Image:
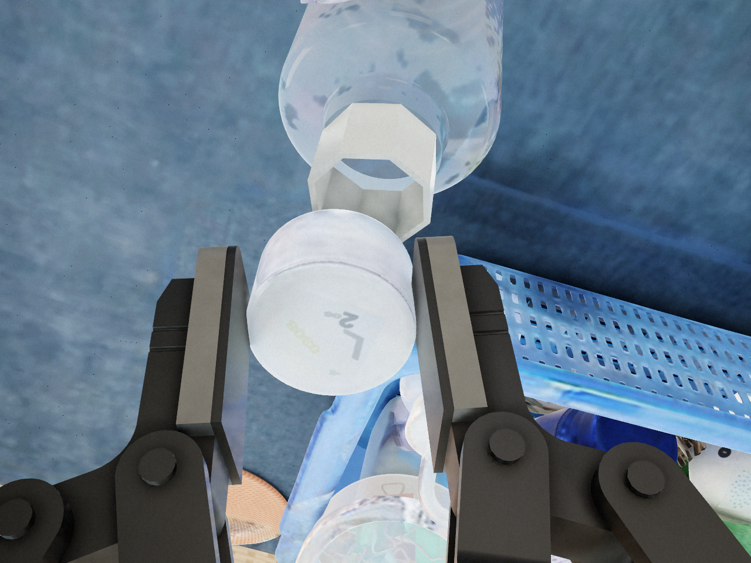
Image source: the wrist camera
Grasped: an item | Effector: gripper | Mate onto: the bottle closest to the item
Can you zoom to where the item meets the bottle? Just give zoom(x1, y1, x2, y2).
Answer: zoom(200, 80, 520, 400)
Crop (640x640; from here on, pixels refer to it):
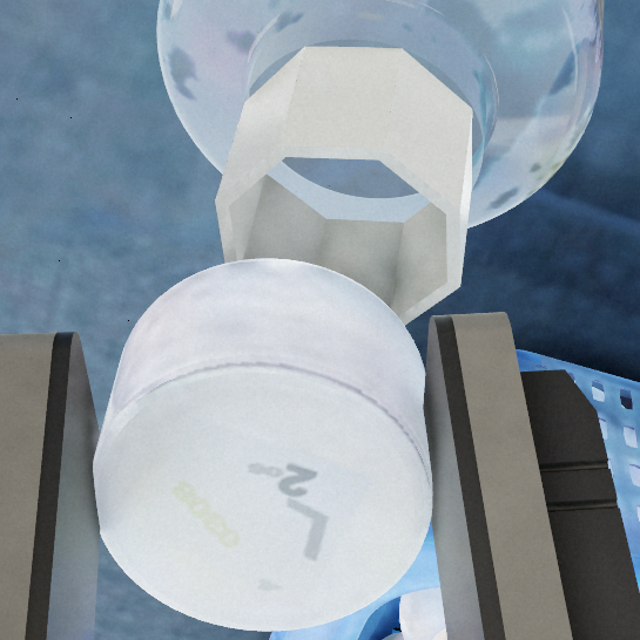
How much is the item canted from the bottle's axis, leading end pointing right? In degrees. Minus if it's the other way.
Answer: -4
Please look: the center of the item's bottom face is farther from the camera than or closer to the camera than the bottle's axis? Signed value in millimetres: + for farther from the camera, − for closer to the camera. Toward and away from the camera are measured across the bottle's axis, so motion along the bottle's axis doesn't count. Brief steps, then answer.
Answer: Leading end at [273, 388], bottle at [337, 245]
Gap along the axis ≈ 10.1 mm
Pushed straight on, it lands at [287, 323]
Its miss has a component of 86.9 px farther from the camera
Scale that way ≈ 6.7 px/mm
Offset = 86.9 / 6.7 = 13.0 mm
So: +13.0
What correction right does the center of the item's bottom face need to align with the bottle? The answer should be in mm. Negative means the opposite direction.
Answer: +3.5
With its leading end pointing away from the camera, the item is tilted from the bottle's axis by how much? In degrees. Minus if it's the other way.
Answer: +14
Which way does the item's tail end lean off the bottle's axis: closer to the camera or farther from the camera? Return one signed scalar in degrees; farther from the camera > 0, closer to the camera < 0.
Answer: -14
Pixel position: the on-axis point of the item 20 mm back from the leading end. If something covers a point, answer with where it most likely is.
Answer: [261, 501]
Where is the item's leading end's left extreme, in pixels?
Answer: [121, 361]
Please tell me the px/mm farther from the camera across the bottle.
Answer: 7.1
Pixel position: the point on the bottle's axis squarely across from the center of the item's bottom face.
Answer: [324, 310]
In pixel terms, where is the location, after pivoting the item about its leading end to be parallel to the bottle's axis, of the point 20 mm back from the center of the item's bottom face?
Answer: [241, 533]
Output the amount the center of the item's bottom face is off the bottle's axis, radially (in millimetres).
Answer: 13.4 mm
